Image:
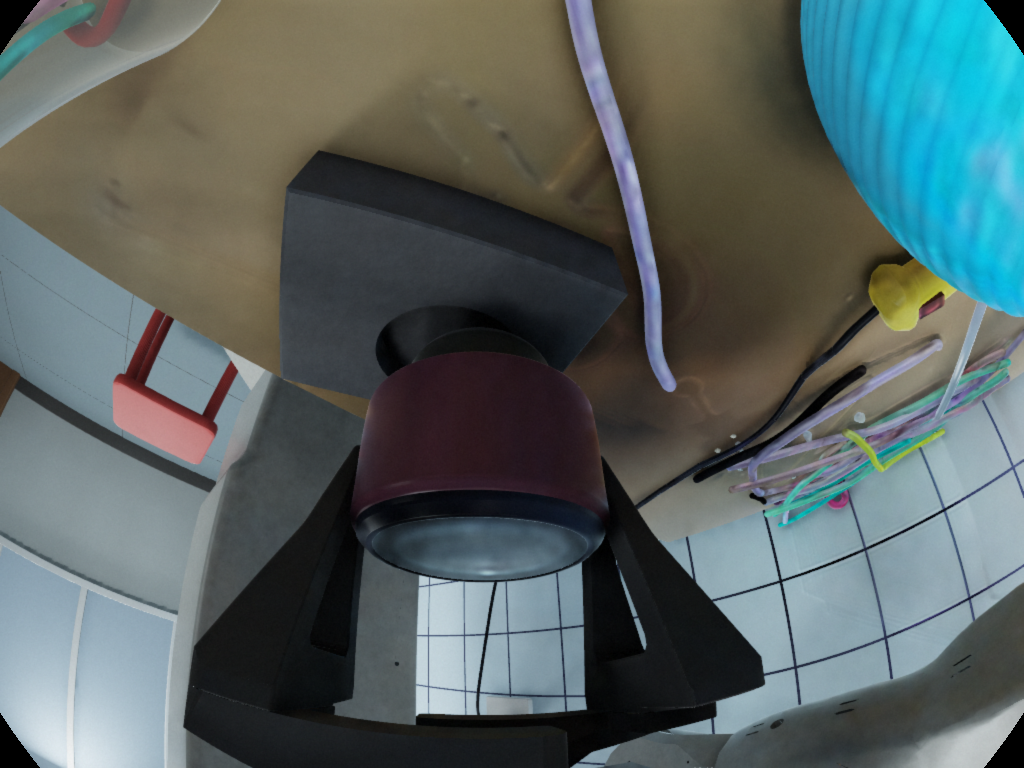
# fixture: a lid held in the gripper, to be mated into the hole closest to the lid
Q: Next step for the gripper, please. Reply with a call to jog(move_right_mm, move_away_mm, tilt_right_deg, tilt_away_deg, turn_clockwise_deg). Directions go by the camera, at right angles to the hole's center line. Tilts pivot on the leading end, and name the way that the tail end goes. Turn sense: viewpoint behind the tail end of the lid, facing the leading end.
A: jog(-11.3, -4.9, 0, 4, 0)

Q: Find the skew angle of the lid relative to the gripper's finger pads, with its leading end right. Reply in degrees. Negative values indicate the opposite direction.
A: -1
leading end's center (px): (480, 374)
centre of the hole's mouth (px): (448, 359)
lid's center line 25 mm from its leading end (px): (479, 433)
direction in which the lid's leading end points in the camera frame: [-0.04, -0.75, 0.66]
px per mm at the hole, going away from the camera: 1.9
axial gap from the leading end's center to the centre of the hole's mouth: 1.8 mm
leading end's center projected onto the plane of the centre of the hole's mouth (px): (480, 370)
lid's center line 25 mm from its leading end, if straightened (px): (479, 436)
